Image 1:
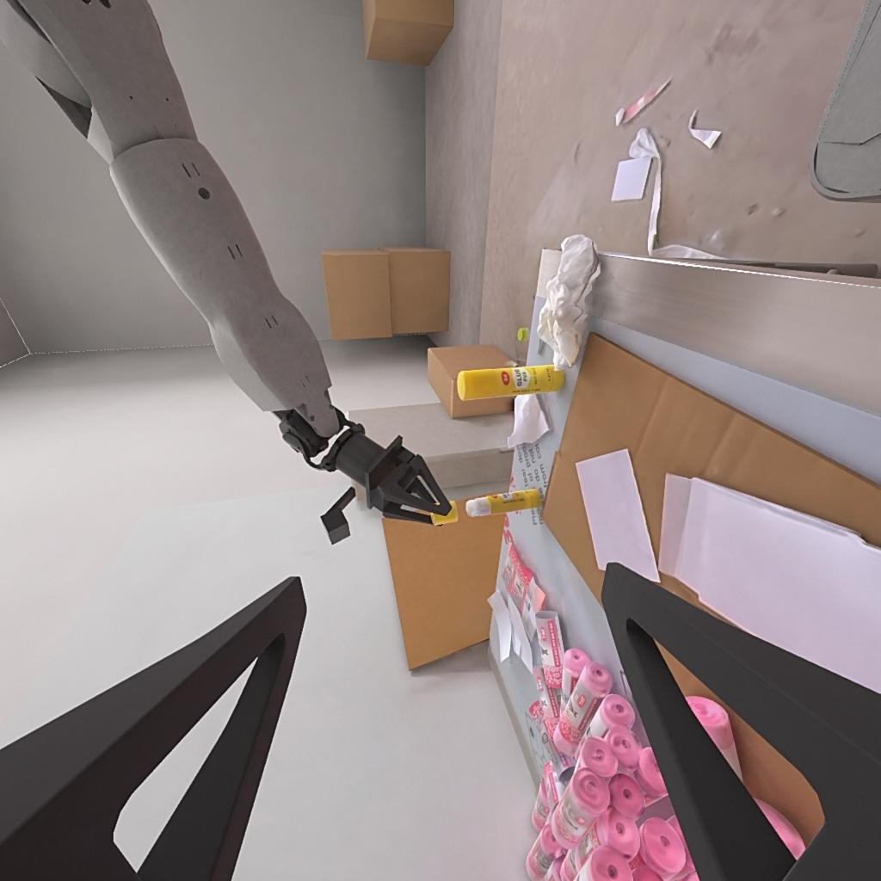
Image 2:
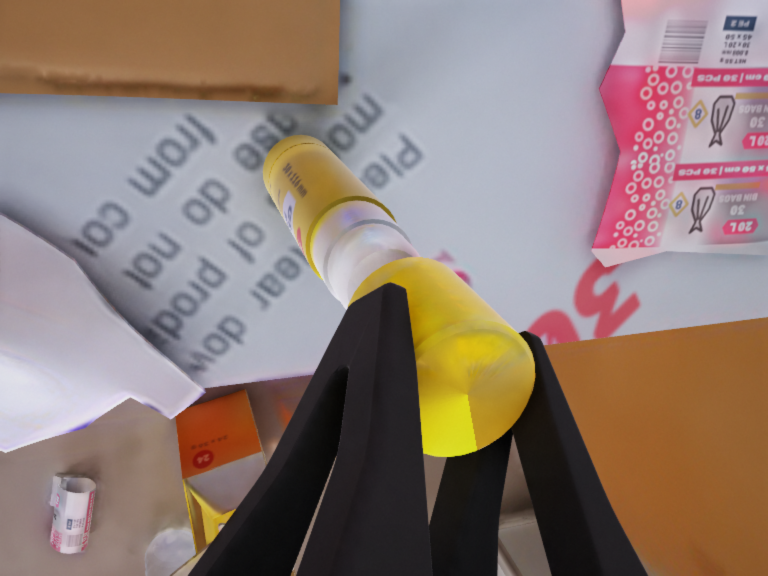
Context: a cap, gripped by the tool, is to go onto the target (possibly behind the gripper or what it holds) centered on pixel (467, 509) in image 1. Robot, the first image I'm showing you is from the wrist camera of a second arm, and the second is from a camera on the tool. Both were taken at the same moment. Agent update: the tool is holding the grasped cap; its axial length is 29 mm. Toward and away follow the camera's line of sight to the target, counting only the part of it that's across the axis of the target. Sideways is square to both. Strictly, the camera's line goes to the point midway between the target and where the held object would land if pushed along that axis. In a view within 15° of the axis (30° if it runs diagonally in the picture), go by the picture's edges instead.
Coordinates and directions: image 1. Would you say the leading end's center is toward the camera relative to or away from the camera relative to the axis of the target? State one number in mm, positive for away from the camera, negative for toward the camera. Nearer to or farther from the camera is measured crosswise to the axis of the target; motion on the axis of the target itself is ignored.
-2
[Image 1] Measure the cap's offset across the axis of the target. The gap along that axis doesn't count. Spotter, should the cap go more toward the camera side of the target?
No
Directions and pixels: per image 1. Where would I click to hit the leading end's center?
(454, 511)
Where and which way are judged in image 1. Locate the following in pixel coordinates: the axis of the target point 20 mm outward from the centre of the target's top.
(452, 511)
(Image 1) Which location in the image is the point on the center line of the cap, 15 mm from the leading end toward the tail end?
(443, 513)
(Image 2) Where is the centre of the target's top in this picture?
(388, 289)
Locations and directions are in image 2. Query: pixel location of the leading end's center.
(407, 318)
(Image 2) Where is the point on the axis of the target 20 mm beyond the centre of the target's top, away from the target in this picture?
(419, 331)
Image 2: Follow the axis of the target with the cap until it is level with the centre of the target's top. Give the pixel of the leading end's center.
(381, 284)
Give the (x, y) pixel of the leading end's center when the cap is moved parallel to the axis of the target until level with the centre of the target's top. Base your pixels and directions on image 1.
(467, 508)
